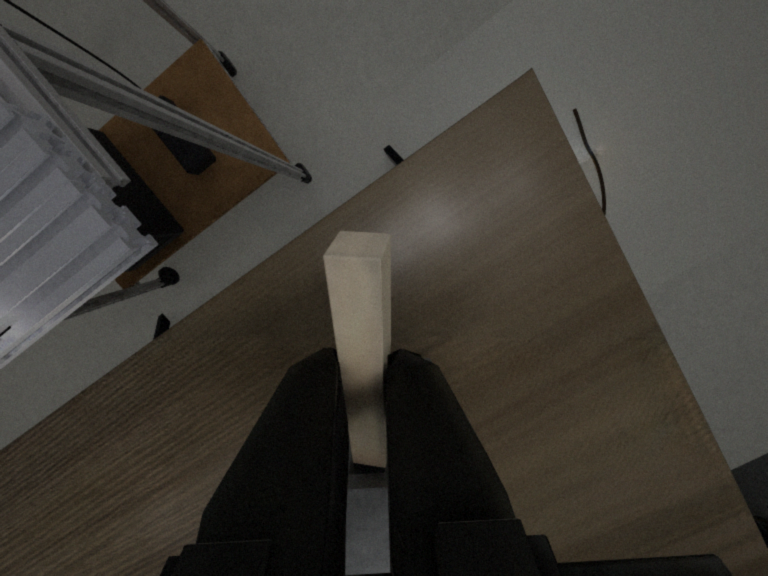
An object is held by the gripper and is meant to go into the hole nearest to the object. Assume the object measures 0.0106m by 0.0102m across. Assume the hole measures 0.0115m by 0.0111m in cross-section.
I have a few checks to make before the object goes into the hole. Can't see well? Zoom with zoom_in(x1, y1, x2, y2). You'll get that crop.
zoom_in(220, 290, 480, 550)
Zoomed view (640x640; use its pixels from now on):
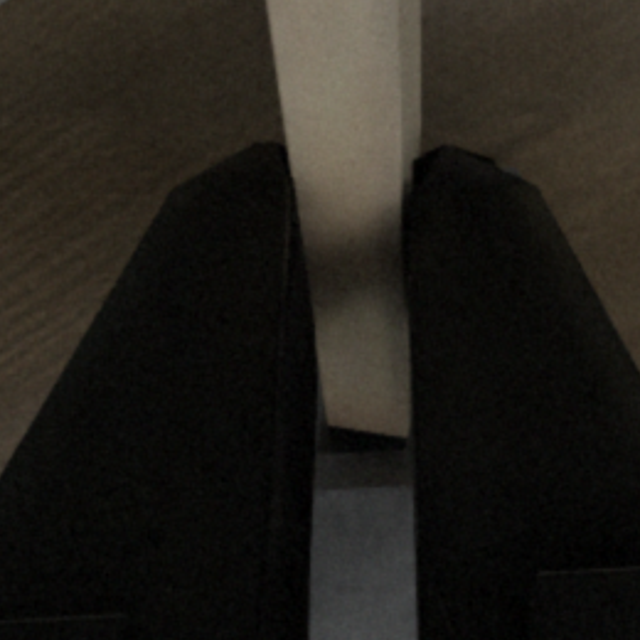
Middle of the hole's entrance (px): x=364, y=415
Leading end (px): x=376, y=389
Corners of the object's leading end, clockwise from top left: x=345, y=343, x=422, y=354, x=410, y=440, x=325, y=426
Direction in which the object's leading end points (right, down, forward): [0.02, 0.83, 0.56]
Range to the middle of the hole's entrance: 11.2 cm
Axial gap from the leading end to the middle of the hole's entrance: 6.2 mm
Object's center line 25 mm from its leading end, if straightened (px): x=362, y=208
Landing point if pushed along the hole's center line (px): x=379, y=430
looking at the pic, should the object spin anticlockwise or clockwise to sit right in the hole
anticlockwise
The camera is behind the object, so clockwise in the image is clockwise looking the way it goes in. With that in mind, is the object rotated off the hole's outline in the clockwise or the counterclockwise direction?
It's rotated off in the clockwise direction.
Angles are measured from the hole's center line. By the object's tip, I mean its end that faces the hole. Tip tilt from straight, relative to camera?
20° away from the camera.
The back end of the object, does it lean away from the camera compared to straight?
No
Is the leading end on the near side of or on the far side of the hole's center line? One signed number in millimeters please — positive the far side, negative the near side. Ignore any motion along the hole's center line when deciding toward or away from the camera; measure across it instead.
-2.7
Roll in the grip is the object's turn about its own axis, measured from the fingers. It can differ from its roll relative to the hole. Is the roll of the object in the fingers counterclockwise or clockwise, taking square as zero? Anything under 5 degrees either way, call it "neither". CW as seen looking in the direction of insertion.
Clockwise
